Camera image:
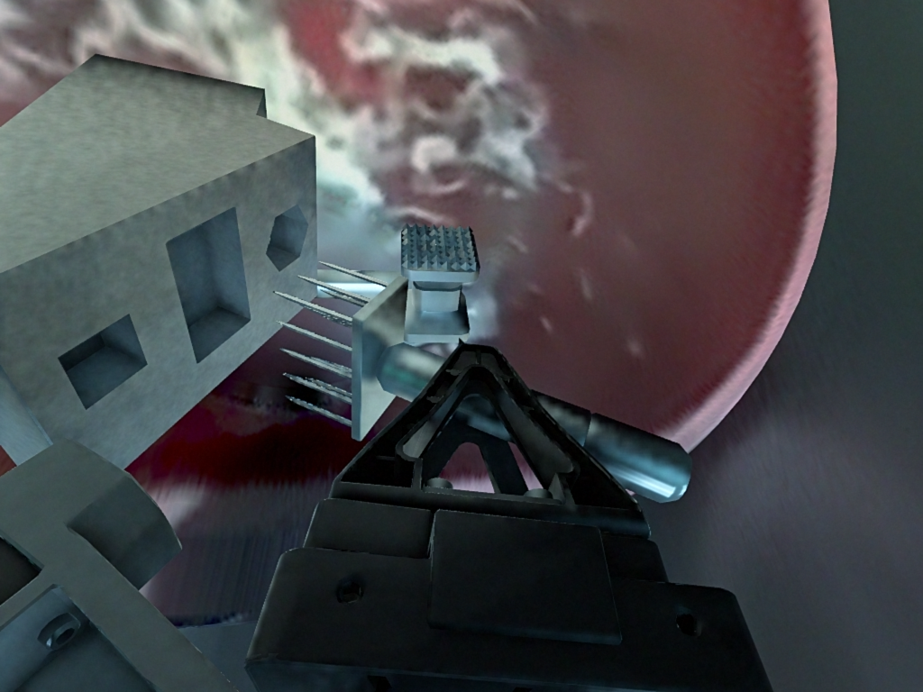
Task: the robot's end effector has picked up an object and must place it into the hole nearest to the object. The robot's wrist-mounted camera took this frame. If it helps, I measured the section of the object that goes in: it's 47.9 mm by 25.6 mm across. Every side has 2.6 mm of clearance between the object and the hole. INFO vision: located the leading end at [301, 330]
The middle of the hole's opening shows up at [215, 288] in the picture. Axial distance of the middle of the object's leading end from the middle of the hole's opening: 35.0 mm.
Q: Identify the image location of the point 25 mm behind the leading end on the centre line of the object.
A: [361, 354]
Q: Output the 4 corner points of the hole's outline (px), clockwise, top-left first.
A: [164, 242], [235, 205], [251, 320], [197, 364]
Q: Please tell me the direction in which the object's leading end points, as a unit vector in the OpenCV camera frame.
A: [-0.92, -0.33, 0.21]
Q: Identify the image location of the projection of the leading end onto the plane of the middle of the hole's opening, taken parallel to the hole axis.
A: [219, 297]
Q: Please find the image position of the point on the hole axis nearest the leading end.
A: [299, 322]
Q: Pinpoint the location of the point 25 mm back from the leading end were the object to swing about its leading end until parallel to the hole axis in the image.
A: [363, 356]
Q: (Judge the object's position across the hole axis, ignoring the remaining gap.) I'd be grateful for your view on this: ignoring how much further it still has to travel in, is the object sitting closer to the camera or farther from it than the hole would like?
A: farther
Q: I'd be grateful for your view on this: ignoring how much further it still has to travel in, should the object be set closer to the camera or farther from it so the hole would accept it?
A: closer
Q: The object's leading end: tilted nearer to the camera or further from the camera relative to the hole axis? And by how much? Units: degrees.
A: further, 5 deg
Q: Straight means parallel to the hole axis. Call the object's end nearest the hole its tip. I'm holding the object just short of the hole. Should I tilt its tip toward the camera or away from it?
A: Toward the camera.
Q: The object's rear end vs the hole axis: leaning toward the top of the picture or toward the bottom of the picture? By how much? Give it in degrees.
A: up, 1 deg
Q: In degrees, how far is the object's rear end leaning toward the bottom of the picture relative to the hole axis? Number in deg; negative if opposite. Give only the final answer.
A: -1
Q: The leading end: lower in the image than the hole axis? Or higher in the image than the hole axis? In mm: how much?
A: lower, 2.6 mm
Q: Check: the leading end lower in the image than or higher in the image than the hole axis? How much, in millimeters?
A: lower, 2.6 mm
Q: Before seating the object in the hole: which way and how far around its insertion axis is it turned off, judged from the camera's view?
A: clockwise 3°
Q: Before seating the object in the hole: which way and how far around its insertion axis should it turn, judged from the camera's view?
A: counterclockwise 3°
